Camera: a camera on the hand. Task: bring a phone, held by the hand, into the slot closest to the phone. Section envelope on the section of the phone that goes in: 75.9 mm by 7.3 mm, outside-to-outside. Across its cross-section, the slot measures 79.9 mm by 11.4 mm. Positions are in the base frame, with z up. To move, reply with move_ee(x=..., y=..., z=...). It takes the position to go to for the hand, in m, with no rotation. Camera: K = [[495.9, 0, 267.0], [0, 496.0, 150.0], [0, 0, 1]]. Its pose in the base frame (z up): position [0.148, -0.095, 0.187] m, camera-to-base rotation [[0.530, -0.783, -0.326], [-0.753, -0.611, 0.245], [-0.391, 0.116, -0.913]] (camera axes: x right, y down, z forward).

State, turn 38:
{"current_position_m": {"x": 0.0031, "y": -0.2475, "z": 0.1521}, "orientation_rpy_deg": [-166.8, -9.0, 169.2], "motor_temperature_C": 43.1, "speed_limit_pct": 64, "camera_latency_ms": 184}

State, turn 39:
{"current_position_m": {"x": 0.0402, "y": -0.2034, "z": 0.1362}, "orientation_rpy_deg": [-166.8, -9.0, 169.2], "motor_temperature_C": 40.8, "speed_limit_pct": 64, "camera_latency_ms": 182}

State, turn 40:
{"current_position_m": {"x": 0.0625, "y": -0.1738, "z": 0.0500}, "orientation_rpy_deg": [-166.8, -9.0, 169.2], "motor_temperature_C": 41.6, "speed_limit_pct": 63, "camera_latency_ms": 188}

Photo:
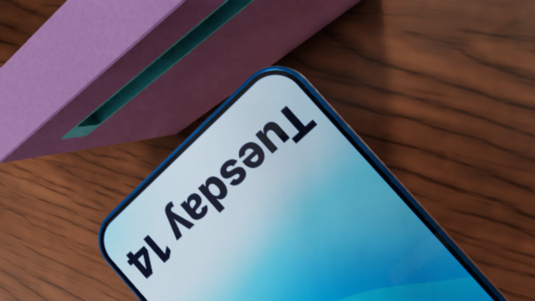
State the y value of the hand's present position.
-0.1738 m

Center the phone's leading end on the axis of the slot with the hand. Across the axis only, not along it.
move_ee(x=0.0532, y=-0.1700, z=0.0199)

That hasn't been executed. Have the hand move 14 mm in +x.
move_ee(x=0.0765, y=-0.1738, z=0.0500)
